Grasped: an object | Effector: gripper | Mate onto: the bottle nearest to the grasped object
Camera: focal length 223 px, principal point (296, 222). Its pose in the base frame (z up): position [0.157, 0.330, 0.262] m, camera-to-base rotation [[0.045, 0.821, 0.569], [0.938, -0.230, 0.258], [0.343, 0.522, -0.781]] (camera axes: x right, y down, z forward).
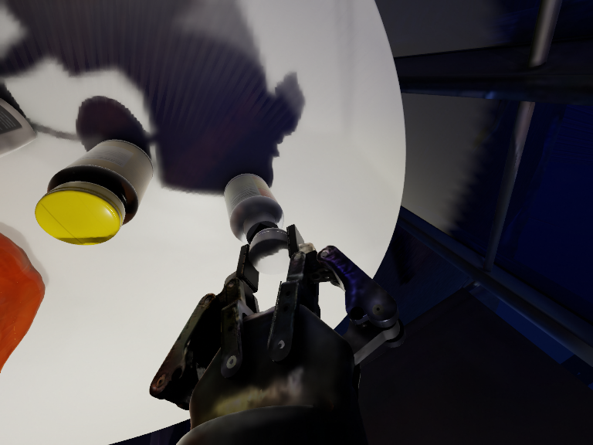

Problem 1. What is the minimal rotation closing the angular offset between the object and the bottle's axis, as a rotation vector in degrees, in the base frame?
[-15, 1, 0]
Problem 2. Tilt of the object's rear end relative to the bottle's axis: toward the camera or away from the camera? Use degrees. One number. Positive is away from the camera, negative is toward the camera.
-4.3
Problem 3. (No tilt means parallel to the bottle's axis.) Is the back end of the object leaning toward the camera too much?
Yes
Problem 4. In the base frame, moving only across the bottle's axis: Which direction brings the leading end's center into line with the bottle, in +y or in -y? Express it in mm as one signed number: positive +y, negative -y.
-4
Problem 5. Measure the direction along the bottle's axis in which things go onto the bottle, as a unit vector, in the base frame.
[0.00, 0.00, -1.00]
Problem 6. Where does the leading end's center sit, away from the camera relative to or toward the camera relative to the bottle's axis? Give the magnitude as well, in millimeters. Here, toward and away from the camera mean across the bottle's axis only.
Toward, 1 mm
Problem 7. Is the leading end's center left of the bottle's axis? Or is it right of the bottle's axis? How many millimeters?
Right, 5 mm
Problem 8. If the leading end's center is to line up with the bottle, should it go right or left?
Left
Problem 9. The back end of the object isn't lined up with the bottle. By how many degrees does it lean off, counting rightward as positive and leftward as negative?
-14.8°
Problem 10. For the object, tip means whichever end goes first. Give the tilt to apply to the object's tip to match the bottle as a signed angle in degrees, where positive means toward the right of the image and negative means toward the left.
-14.8°
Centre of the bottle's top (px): (263, 235)
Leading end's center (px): (273, 244)
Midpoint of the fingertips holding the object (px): (272, 242)
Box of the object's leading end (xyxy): [252, 227, 293, 260]
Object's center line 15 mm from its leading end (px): (272, 256)
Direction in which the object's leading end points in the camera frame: [-0.08, -0.54, 0.83]
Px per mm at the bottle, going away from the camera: 0.8
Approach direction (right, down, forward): [-0.34, -0.52, 0.78]
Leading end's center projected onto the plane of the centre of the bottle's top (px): (267, 232)
